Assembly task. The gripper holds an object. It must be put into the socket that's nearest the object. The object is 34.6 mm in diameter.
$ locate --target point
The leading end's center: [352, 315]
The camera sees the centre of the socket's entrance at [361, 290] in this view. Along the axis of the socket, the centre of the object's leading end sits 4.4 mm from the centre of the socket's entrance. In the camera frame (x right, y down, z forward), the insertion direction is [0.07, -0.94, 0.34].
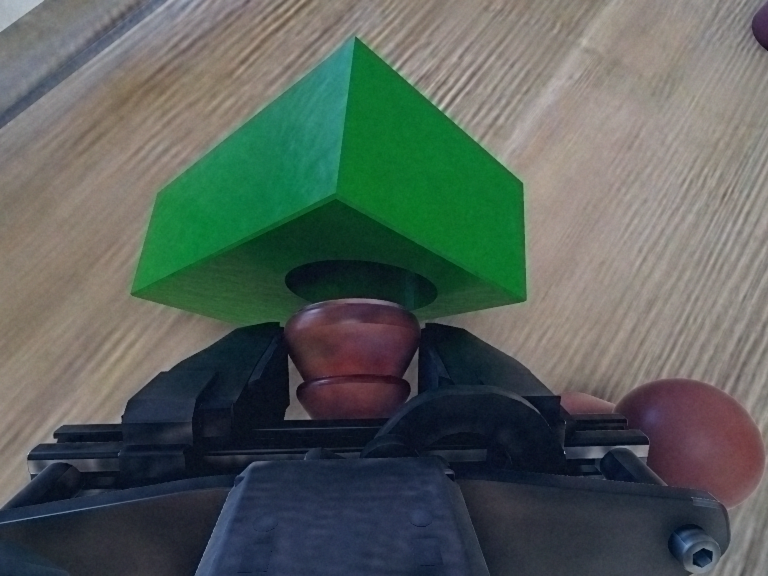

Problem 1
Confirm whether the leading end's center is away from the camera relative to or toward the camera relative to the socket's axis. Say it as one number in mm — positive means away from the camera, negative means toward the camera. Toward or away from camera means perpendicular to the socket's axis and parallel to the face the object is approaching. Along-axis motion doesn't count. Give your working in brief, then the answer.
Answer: Leading end at [352, 315], socket at [361, 290]
Gap along the axis ≈ 4.4 mm
Pushed straight in, it lands at [354, 299]
Its miss has a component of 9.7 px away from the camera
Scale that way ≈ 1.28 px/mm
Offset = 9.7 / 1.28 = 7.6 mm
Answer: 7.6

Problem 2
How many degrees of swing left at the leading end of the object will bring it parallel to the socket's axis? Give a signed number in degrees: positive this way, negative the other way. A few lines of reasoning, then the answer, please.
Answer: Leading end at [352, 315]
20 mm back along its center line: [353, 394]
If it were straight, that would be at [344, 394]
The difference has a component of 9.5 px right
At about 4.13 px/mm, that's 9.5 / 4.13 = 2.3 mm
Its tail end leans asin(2.3 / 20) = 7° that way, so its leading end points left
Answer: -7
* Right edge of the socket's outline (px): [436, 297]
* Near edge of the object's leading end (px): [353, 297]
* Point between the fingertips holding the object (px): [353, 363]
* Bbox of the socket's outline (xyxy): [284, 259, 437, 313]
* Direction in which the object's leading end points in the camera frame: [-0.04, -0.94, 0.33]
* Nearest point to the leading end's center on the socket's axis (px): [359, 307]
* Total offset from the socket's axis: 7.7 mm
